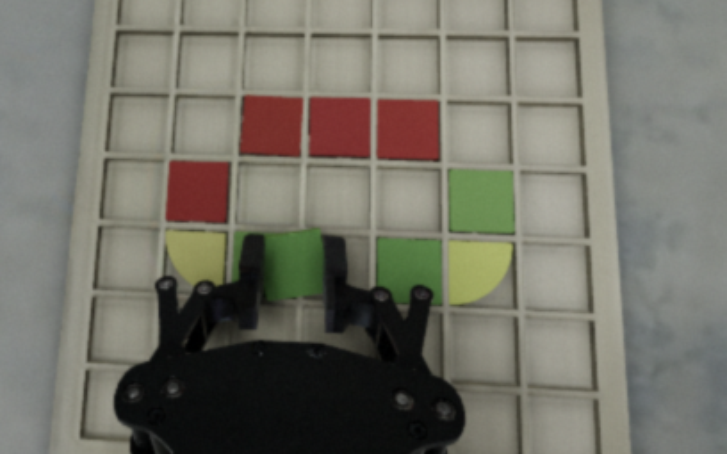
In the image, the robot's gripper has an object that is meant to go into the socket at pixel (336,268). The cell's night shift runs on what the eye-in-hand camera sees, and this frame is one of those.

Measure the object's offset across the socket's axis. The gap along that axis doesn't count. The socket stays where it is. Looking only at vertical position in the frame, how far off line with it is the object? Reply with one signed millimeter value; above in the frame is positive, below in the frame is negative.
+2.1 mm
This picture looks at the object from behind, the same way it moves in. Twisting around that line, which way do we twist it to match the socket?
Clockwise.
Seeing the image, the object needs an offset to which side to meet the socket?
The right
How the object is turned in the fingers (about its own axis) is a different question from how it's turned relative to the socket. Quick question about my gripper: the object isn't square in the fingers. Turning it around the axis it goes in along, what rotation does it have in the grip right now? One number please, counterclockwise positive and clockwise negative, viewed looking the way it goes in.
11°
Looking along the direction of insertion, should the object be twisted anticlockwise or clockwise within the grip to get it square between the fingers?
clockwise
